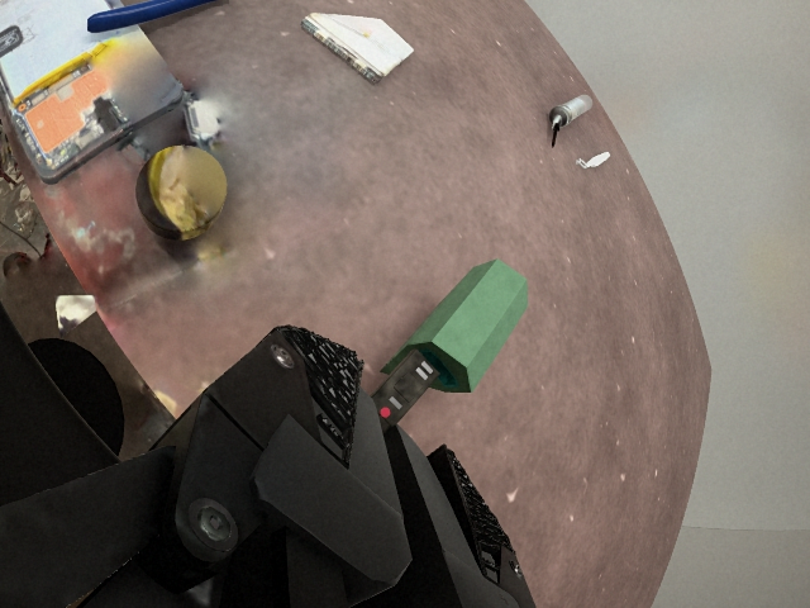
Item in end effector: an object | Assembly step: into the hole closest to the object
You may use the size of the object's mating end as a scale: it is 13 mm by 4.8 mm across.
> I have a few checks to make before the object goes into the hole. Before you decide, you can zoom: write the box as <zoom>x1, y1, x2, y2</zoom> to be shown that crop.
<zoom>340, 320, 480, 460</zoom>
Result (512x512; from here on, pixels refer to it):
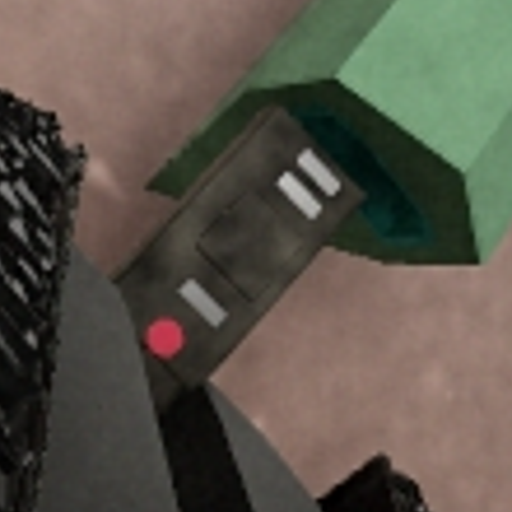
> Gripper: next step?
Swing the object's back end 3 degrees right and 7 degrees towards the camera, pivoting on its leading end. Roll it 9 degrees clockwise, as seen from its back end. Shift the object 5.2 mm right and 1.9 mm away from the camera. Then slide it straight in.
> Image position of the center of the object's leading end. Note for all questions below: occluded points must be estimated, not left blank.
[317, 150]
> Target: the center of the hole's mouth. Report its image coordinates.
[362, 178]
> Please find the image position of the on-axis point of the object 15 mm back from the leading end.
[217, 262]
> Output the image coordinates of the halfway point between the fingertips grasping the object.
[132, 371]
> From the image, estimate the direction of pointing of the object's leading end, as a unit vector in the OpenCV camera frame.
[0.64, -0.65, 0.41]
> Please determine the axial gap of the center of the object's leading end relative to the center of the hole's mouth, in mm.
1.7
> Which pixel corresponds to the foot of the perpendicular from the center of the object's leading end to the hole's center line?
[353, 190]
